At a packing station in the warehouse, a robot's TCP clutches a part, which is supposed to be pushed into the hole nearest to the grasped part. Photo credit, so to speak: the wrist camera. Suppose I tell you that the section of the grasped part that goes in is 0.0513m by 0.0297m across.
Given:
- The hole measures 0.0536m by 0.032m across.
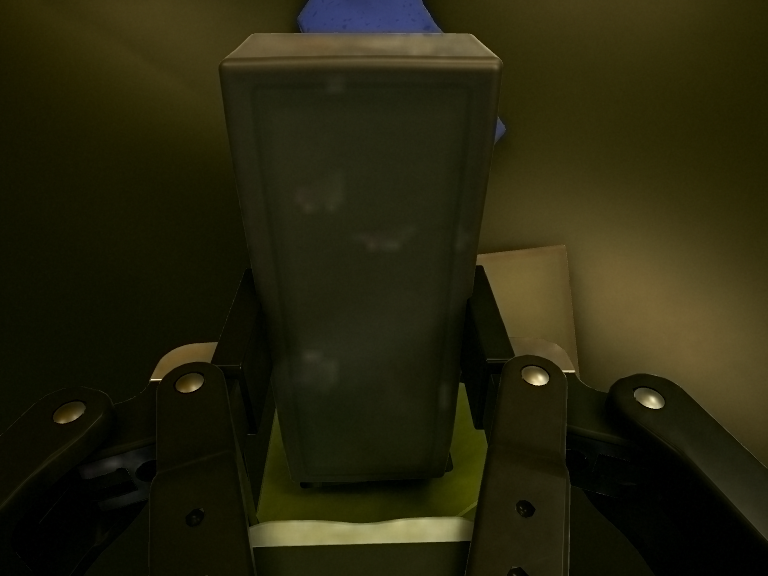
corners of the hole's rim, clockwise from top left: (307, 417), (440, 402), (454, 471), (299, 489)
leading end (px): (367, 444)
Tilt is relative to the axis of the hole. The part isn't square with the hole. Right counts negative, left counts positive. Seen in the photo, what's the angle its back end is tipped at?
-6.6°
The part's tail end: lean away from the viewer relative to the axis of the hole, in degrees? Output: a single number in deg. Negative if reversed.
-4.0
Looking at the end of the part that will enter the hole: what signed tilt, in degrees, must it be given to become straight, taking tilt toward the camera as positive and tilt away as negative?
4.0°
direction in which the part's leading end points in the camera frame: [-0.01, 0.81, 0.59]
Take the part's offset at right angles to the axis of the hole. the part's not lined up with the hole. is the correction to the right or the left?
to the right
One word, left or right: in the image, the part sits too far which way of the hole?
left
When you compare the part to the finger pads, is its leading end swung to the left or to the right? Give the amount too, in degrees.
0.7 degrees left
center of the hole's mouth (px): (375, 442)
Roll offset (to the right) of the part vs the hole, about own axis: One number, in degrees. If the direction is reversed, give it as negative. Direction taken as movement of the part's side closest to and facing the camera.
-0.8
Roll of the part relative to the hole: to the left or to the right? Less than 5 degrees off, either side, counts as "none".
none
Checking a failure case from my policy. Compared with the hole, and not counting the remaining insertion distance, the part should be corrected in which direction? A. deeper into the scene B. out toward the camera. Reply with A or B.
A
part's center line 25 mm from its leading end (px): (367, 396)
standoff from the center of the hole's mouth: 8.8 mm
